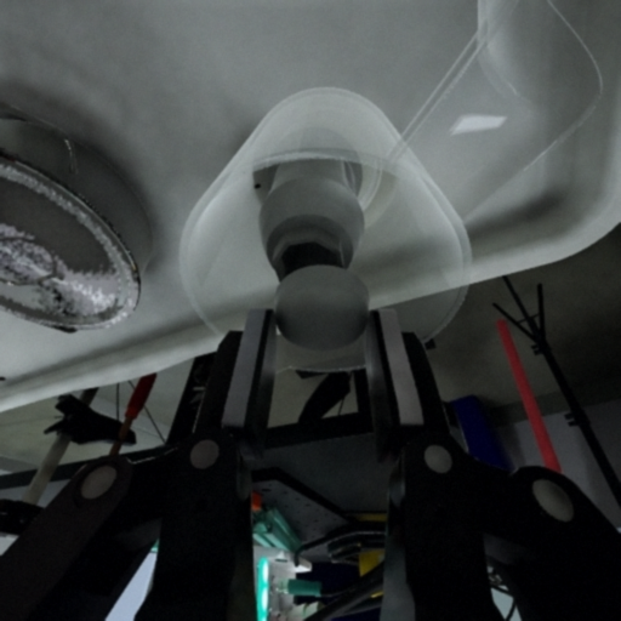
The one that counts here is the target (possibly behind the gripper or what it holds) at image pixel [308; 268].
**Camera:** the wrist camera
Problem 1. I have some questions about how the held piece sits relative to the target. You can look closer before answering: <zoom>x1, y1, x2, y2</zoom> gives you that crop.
<zoom>220, 170, 410, 360</zoom>
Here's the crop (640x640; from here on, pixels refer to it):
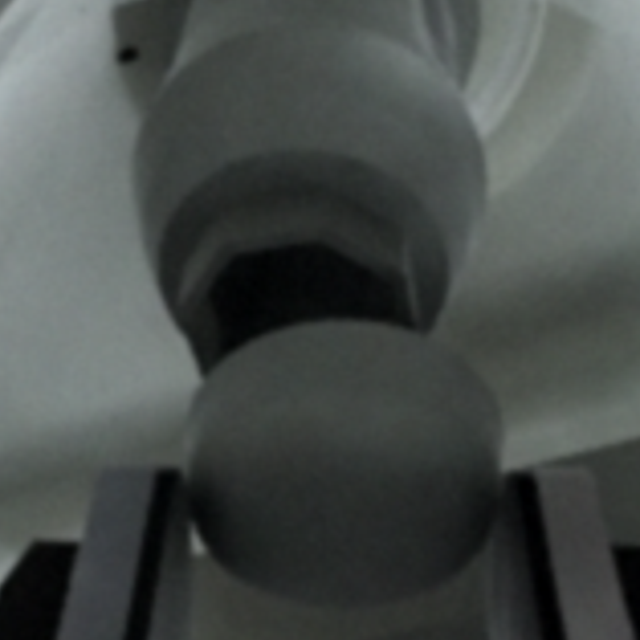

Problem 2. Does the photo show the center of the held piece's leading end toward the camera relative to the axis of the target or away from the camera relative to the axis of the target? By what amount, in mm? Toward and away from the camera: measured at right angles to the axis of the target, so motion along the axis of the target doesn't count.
away, 5.1 mm

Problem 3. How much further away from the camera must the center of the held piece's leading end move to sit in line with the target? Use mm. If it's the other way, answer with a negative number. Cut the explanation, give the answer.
-5.1

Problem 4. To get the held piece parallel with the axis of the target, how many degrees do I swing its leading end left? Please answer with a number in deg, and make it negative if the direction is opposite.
0

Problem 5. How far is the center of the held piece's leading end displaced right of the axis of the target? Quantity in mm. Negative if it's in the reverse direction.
4.6

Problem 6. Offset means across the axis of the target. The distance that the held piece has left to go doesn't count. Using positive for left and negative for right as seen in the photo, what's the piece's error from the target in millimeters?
-4.6 mm
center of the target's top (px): (299, 330)
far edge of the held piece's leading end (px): (336, 552)
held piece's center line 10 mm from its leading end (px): (342, 527)
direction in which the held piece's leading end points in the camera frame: [0.03, -0.71, 0.71]
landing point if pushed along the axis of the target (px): (344, 371)
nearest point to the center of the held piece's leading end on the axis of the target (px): (294, 406)
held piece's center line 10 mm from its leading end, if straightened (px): (341, 528)
